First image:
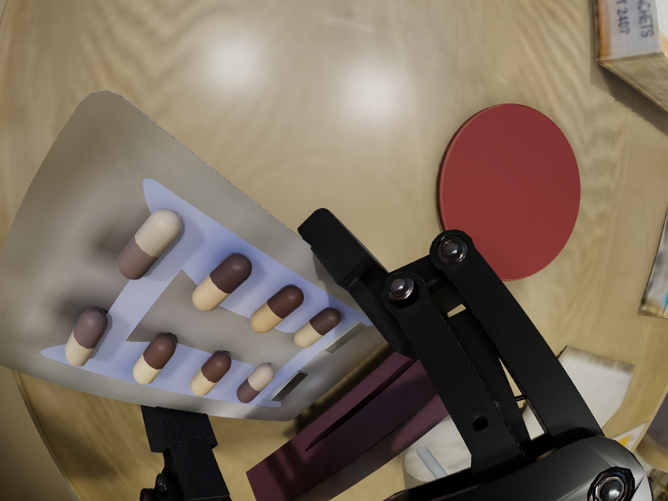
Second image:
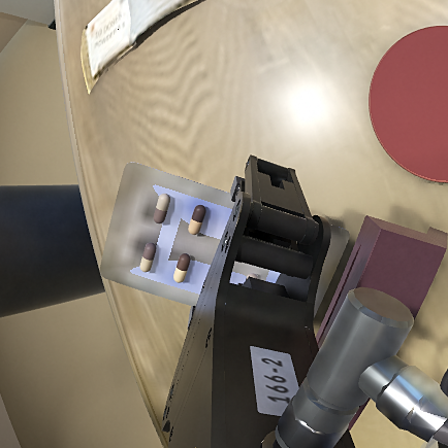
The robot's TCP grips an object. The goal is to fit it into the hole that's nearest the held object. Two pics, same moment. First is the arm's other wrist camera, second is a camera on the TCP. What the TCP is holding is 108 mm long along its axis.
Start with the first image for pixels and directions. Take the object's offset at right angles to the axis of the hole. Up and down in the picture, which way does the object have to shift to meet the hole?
Down
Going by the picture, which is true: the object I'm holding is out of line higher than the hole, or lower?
higher
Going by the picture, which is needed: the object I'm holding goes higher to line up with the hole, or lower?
lower
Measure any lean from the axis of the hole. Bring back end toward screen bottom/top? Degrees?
Toward screen top, 3°
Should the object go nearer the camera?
Yes
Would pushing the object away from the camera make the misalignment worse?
Yes
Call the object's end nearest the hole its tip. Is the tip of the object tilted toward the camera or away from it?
away
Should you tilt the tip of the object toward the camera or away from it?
toward
